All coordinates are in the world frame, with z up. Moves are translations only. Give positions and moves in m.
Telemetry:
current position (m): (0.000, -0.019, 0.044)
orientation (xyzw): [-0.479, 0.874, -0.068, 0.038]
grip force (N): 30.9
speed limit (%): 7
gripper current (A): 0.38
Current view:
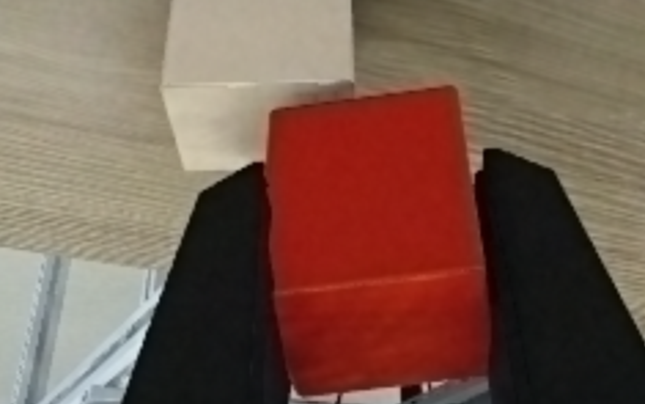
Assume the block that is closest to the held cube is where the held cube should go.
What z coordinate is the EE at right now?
0.044

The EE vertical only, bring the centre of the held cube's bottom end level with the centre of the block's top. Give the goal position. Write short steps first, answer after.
Now at (0.000, -0.019, 0.044)
Move by (0.000, 0.000, -0.005)
x: 0.000 + 0.000 = 0.000
y: -0.019 + 0.000 = -0.019
z: 0.044 - 0.005 = 0.039
Answer: (0.000, -0.019, 0.039)

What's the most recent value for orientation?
[-0.479, 0.874, -0.068, 0.038]
